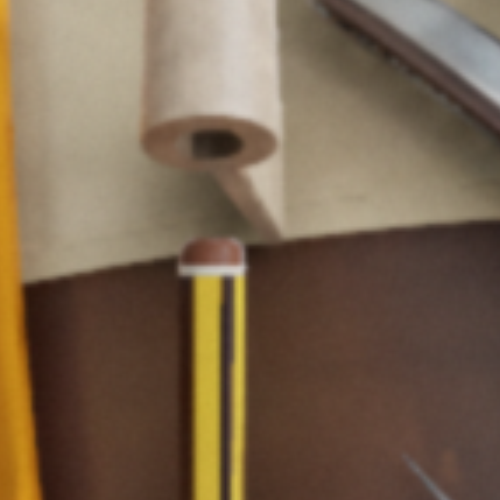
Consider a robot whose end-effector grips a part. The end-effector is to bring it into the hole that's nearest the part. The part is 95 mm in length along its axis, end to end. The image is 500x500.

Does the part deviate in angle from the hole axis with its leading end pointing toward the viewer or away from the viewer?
toward

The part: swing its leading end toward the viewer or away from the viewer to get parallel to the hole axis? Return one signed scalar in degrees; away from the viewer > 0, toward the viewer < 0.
19

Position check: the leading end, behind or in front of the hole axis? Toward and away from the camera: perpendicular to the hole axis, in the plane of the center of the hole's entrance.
in front

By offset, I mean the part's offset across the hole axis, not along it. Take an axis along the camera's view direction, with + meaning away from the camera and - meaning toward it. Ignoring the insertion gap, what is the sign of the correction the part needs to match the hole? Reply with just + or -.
+
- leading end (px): x=212, y=237
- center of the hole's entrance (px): x=209, y=145
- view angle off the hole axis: 65 deg
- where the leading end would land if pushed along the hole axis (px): x=212, y=125
